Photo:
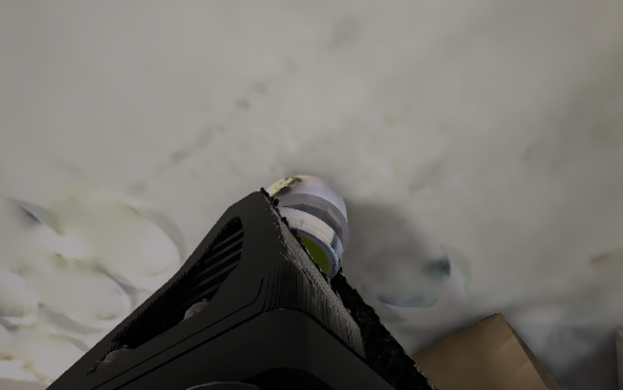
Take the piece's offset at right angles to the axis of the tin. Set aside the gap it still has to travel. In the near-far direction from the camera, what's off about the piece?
It's too near the camera.
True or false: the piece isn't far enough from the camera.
True
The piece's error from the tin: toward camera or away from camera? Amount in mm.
Toward camera, 4.7 mm.
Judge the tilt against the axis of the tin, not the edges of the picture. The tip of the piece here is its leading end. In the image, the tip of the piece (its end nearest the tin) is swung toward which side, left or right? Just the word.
right
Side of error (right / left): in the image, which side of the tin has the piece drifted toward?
Left
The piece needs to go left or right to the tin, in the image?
Right
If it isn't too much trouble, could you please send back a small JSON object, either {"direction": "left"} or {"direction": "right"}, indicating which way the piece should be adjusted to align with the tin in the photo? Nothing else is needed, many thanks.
{"direction": "right"}
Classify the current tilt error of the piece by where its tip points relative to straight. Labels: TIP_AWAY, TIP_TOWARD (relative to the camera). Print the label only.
TIP_TOWARD
